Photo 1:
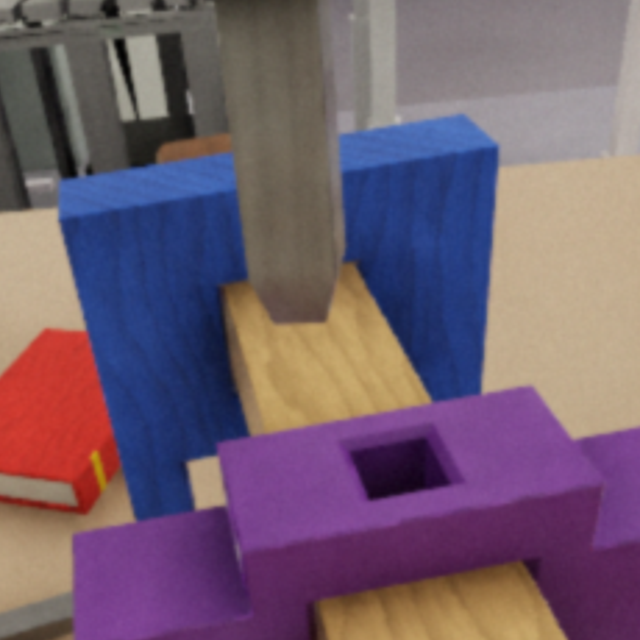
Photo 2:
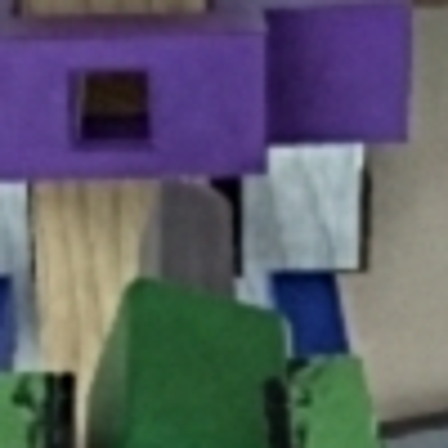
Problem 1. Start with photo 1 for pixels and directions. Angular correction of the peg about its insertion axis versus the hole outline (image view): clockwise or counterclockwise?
counterclockwise
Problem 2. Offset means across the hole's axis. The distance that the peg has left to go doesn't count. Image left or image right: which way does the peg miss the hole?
Image left
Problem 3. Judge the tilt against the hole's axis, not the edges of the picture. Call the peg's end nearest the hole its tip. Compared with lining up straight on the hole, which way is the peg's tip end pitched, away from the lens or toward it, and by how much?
Toward the lens, 7°
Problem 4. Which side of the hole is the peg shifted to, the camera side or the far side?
The far side, 2.7 mm.
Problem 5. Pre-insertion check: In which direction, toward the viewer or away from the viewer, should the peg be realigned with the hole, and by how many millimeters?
Toward the viewer, 2.7 mm
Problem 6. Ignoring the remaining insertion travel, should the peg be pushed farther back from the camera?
No.
